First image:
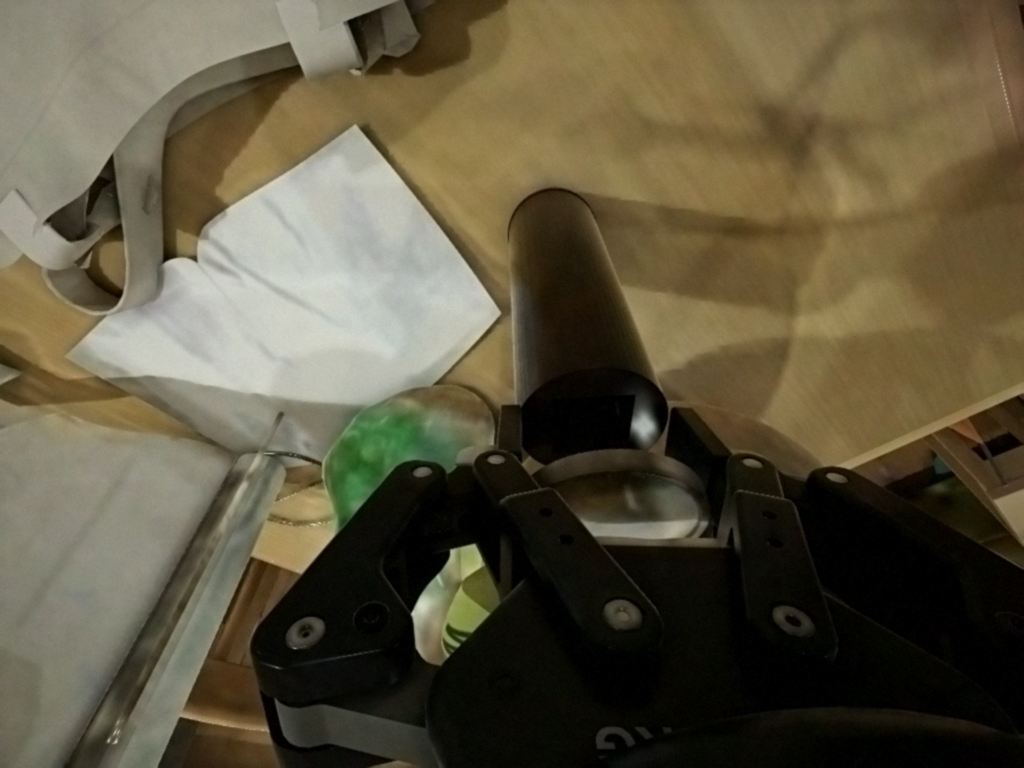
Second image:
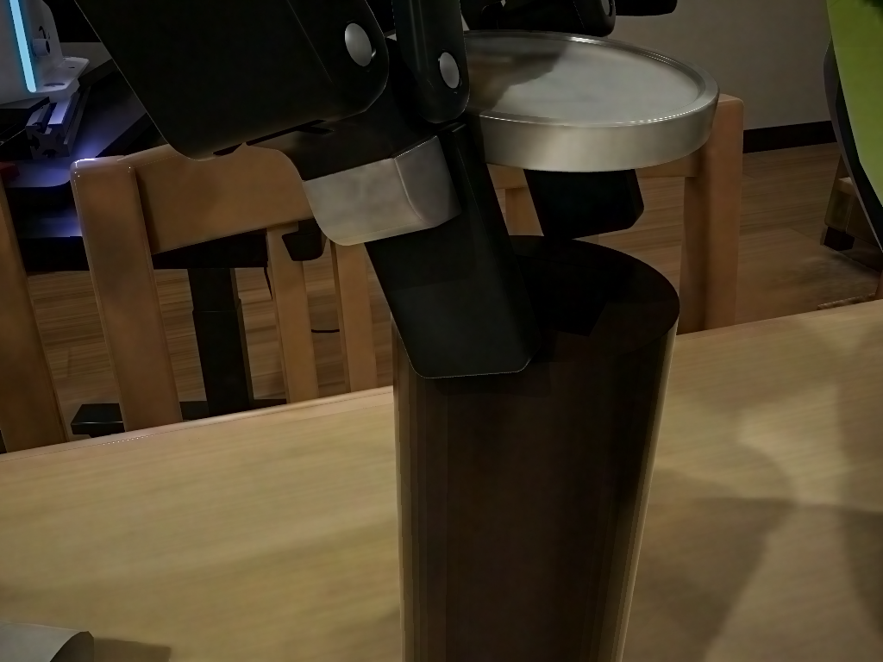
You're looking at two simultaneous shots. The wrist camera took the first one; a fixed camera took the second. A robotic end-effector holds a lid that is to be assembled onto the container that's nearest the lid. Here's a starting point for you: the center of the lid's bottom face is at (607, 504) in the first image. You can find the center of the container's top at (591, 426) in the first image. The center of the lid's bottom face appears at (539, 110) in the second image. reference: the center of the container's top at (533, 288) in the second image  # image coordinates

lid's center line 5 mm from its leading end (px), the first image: (609, 519)
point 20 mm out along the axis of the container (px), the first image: (600, 470)
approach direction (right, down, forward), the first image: [-0.02, -0.66, 0.75]
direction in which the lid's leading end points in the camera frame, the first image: [0.03, -0.71, 0.71]
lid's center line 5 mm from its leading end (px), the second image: (542, 80)
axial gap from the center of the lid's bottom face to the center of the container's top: 33.7 mm
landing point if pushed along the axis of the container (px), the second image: (528, 288)
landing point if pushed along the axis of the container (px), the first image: (590, 424)
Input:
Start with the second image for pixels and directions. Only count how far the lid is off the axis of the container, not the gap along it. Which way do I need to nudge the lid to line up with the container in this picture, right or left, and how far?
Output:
Right, 0.8 mm
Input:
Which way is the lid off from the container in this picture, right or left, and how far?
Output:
Left, 0.8 mm
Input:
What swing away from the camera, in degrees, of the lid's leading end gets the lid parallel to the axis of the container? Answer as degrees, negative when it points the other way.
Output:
-4
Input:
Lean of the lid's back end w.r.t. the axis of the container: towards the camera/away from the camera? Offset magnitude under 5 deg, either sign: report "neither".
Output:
neither
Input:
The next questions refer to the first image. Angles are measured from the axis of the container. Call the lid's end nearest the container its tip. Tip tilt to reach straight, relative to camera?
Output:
3° away from the camera.
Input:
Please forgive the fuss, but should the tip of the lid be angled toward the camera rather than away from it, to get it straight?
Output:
No
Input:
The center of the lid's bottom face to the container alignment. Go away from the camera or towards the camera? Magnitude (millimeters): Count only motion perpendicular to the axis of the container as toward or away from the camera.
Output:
away, 0.8 mm
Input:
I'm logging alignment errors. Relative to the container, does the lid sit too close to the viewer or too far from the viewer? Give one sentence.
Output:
It sits too close to the viewer.
